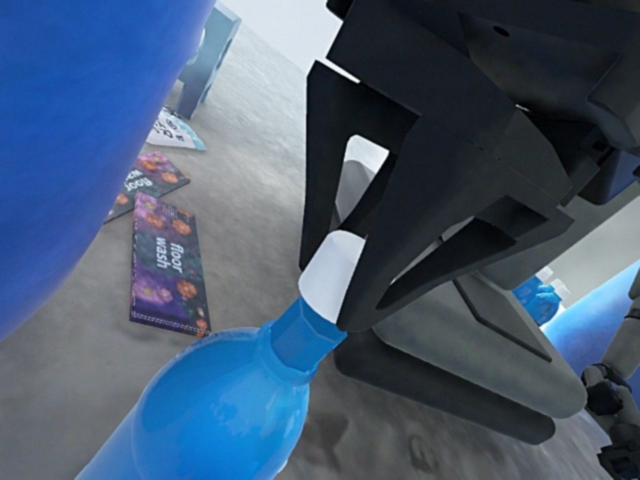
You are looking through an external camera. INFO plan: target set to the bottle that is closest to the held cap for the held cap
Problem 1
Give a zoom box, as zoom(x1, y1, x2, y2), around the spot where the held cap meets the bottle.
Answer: zoom(270, 250, 390, 370)
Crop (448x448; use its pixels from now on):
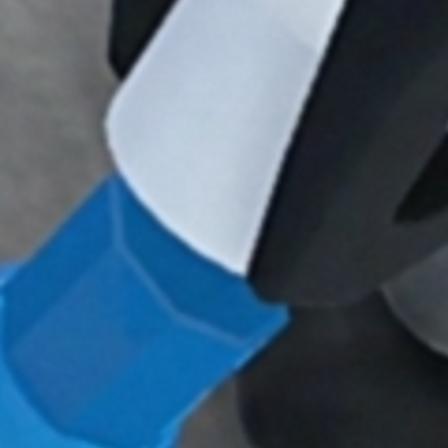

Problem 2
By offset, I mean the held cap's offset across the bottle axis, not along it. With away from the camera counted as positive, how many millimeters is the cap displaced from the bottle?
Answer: 3.1 mm

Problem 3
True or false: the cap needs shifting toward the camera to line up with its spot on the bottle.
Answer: True

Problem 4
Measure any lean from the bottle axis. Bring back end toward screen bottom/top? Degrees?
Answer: Toward screen bottom, 8°

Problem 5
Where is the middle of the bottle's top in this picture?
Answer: (199, 249)

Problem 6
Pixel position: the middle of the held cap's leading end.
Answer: (229, 180)

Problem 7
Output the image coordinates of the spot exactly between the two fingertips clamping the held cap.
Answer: (219, 181)

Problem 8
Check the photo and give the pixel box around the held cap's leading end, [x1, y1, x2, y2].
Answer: [105, 85, 348, 289]

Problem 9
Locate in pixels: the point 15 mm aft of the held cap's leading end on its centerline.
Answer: (303, 77)

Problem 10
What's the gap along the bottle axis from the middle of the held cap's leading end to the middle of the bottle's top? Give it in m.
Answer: 0.0069 m

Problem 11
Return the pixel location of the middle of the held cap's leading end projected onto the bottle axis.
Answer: (238, 210)

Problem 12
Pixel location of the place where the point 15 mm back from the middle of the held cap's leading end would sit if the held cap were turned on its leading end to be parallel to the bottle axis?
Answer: (318, 91)

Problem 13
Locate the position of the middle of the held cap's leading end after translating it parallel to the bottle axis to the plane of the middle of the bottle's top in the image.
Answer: (191, 218)

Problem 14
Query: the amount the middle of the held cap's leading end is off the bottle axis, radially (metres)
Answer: 0.0043 m
